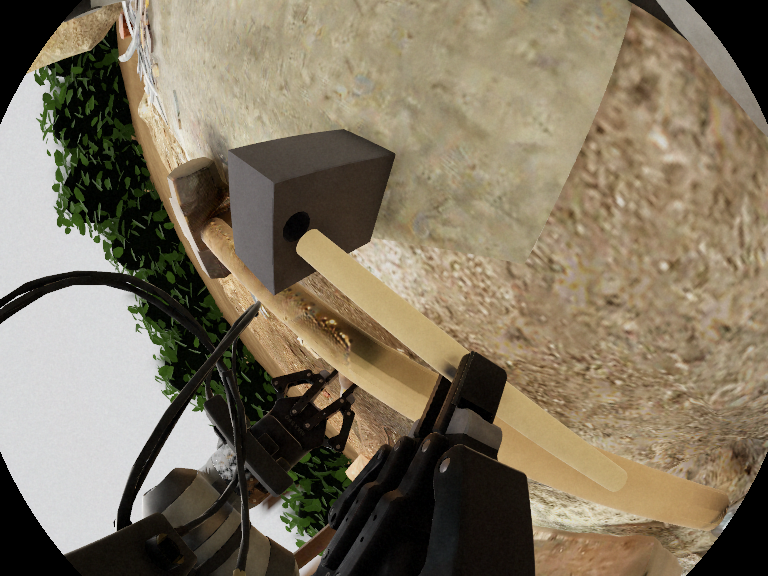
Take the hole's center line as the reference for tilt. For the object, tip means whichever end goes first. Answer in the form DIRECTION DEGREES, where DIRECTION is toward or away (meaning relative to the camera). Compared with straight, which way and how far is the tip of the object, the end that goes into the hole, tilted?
toward 13
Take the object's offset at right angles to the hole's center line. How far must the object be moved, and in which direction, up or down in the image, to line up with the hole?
2.0 mm up
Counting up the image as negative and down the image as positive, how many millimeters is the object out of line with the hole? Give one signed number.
+2.0 mm
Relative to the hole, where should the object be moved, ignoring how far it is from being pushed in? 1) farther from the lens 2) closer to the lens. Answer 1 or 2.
2
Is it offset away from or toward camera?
Away
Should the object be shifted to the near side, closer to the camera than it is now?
Yes
